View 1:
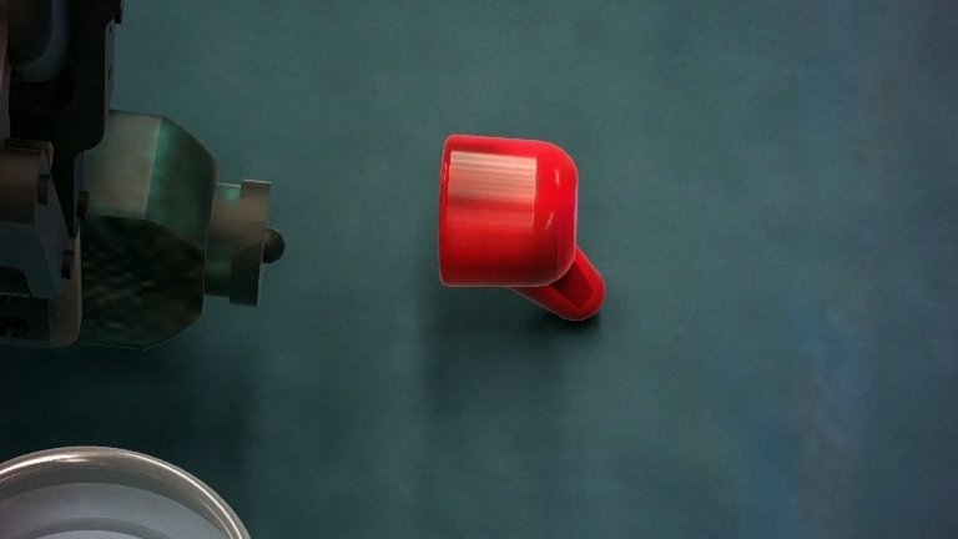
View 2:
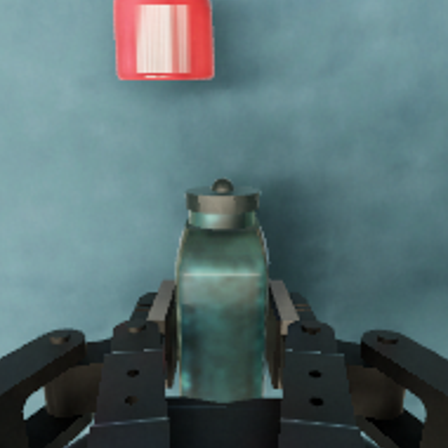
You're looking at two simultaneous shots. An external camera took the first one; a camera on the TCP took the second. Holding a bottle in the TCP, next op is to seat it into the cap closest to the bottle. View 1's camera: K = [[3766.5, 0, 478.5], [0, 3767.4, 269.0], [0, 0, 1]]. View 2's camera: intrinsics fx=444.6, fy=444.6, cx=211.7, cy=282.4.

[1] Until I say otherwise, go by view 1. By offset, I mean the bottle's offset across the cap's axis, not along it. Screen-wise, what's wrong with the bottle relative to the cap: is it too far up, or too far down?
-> It's too far down on the screen.
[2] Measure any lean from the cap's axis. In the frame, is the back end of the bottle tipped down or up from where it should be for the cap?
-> up
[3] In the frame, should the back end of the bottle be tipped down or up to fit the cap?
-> down
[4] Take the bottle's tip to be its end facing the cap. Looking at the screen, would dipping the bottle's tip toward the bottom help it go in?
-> No
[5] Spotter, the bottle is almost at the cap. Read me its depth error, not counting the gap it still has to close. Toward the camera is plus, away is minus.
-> +16.4 mm
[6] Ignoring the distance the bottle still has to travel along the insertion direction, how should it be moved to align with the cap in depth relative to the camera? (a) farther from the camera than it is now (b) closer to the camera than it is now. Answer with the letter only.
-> a
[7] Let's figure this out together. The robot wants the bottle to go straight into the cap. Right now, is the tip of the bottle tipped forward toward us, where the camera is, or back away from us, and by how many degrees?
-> Back away from us, 4 degrees.
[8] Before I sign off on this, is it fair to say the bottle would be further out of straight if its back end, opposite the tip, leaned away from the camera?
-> No
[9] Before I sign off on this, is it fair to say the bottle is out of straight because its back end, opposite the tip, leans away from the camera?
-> No
